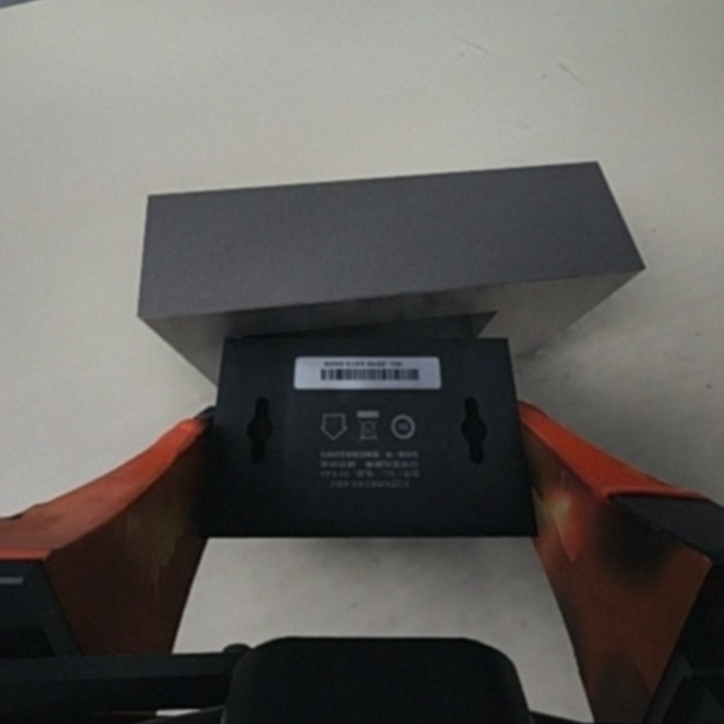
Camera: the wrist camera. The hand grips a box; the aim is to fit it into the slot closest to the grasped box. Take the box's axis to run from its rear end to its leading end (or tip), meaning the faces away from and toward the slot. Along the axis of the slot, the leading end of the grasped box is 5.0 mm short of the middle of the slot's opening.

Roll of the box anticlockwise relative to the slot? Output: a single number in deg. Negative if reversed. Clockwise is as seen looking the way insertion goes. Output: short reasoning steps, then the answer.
Across its leading end, its midline runs from (234, 351) to (494, 351)
Matched to the slot, that would run from (234, 350) to (494, 352)
So it's rolled about 1° anticlockwise
Answer: 1
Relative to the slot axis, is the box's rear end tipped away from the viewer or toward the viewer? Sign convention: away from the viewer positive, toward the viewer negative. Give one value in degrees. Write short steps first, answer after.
If it were straight, the box would be seen about 70° from end-on
It's seen about 70° from end-on
Its rear end leans 70 - 70 = 0°
Answer: 0
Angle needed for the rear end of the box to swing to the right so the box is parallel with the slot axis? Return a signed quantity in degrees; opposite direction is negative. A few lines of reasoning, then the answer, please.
Leading end at (365, 351)
50 mm back along its center line: (367, 526)
If it were straight, that would be at (388, 524)
The difference has a component of 21.5 px to the left
At about 3.72 px/mm, that's 21.5 / 3.72 = 5.8 mm
Its rear end leans asin(5.8 / 50) = 7° that way, so its leading end points to the right
Answer: 7
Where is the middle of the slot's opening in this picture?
(362, 338)
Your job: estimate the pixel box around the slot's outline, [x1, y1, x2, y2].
[222, 310, 498, 363]
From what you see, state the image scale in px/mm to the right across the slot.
3.1
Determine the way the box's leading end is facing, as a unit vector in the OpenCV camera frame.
[0.00, -0.93, 0.38]
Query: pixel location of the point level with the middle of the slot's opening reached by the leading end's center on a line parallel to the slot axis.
(363, 336)
